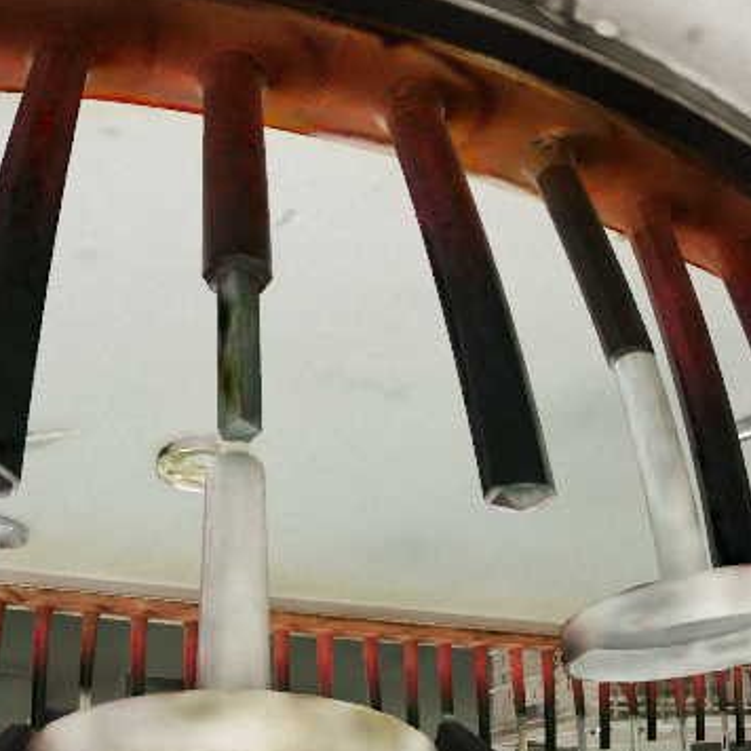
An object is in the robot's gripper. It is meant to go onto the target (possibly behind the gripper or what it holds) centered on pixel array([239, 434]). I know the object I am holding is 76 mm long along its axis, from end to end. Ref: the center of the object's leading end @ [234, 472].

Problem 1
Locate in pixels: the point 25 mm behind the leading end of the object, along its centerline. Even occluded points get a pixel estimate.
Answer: [234, 569]
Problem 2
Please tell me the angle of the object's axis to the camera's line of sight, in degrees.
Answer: 45
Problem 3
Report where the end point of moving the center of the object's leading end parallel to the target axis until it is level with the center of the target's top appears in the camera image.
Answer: [235, 454]
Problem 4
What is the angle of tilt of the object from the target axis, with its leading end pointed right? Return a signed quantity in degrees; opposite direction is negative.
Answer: -1
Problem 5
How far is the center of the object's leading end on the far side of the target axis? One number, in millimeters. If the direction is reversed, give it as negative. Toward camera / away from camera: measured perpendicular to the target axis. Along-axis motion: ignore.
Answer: 9.0
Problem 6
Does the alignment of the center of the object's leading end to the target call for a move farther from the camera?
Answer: no
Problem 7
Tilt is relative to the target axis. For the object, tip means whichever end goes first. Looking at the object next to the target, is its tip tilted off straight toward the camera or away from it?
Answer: Its tip is tilted off away from the camera.
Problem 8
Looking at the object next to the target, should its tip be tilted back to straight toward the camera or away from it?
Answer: Its tip should be tilted back toward the camera.
